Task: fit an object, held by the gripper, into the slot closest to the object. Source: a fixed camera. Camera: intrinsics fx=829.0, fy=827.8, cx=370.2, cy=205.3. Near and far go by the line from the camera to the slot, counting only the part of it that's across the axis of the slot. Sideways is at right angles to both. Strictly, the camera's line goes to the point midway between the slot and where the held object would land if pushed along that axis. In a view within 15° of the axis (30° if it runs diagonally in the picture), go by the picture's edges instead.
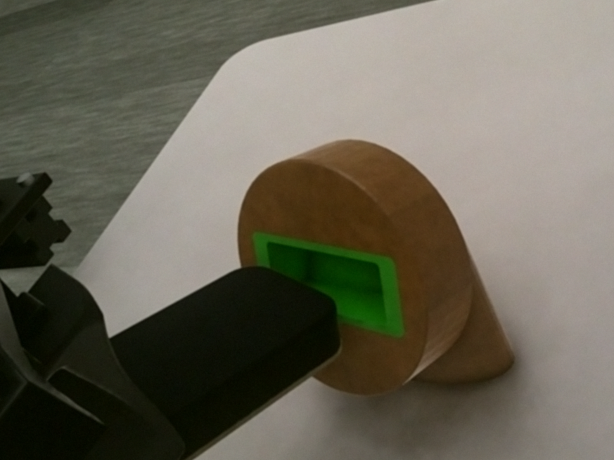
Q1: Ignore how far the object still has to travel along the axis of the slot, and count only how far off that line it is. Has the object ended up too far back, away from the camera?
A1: Yes
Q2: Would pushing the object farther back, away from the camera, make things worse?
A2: Yes
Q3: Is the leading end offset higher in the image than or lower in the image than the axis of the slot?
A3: lower
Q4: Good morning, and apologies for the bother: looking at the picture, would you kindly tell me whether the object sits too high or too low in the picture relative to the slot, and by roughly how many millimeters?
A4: Too low, by 2.1 mm
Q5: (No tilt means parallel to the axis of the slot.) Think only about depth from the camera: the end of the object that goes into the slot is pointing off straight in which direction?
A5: Toward the camera
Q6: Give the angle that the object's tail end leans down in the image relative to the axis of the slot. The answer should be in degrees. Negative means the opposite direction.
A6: 1.5
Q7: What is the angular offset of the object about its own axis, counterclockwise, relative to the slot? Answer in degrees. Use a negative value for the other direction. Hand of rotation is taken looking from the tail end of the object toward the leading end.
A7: -7.8
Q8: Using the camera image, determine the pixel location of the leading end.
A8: [302, 300]
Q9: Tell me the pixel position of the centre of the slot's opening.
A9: [323, 281]
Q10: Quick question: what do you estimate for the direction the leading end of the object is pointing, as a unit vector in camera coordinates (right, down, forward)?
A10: [0.68, -0.38, 0.63]
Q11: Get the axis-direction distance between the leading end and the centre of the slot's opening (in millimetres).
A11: 8.6
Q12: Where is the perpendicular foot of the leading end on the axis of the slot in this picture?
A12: [307, 291]
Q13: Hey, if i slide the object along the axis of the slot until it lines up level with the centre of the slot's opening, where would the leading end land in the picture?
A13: [318, 291]
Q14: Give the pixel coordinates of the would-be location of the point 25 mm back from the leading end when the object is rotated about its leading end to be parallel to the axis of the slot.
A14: [251, 330]
